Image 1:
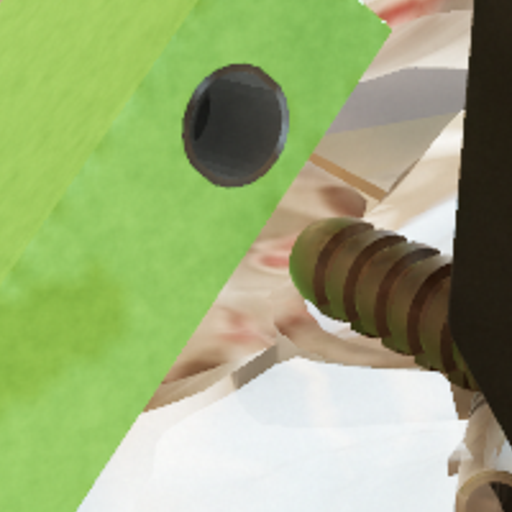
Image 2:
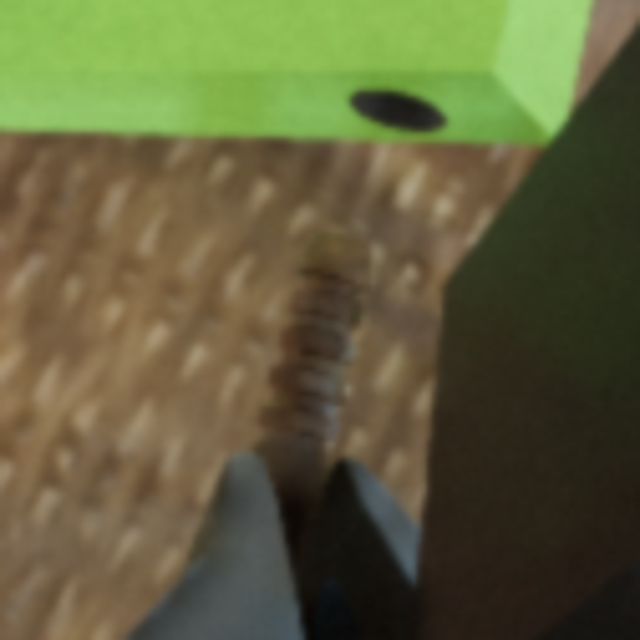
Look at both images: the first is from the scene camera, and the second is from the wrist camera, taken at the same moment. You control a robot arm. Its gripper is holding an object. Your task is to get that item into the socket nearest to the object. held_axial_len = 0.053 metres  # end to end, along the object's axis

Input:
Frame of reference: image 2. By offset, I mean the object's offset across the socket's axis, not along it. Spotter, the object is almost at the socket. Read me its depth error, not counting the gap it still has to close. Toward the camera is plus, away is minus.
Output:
-9 mm
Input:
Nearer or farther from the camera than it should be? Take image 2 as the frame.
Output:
farther
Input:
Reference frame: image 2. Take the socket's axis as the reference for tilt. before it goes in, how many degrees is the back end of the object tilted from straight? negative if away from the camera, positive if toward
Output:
-5°
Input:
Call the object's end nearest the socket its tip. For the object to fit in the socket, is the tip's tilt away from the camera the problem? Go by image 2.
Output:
No
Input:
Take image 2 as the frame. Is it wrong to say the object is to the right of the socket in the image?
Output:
Yes
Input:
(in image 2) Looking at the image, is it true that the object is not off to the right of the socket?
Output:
Yes
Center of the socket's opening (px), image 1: (236, 125)
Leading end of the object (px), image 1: (320, 256)
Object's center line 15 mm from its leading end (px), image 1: (423, 303)
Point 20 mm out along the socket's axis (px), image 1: (357, 156)
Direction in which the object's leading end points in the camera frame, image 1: [-0.60, -0.11, 0.79]
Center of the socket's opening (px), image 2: (397, 111)
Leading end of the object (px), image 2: (344, 238)
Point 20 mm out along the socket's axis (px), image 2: (357, 273)
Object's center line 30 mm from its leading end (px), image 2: (283, 486)
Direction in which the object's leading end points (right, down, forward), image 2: [0.23, -0.94, 0.26]
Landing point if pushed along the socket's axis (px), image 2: (370, 133)
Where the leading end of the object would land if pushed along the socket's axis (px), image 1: (240, 230)
